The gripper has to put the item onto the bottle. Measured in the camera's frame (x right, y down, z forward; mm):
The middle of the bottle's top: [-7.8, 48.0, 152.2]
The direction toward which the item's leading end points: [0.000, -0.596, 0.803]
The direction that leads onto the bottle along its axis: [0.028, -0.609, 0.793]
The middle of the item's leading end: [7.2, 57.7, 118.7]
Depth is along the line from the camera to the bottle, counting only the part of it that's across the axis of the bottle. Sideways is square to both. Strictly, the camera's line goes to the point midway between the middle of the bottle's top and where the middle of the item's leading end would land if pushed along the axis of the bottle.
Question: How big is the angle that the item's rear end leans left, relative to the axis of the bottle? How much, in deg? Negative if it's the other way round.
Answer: -2

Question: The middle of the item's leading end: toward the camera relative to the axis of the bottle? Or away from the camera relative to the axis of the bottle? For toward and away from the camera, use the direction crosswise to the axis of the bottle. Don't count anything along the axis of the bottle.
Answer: toward

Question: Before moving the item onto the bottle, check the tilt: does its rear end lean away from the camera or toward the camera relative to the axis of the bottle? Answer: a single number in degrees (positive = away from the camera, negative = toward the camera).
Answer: -1

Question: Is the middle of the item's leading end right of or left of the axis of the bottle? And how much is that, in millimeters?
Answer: 15.7 mm right
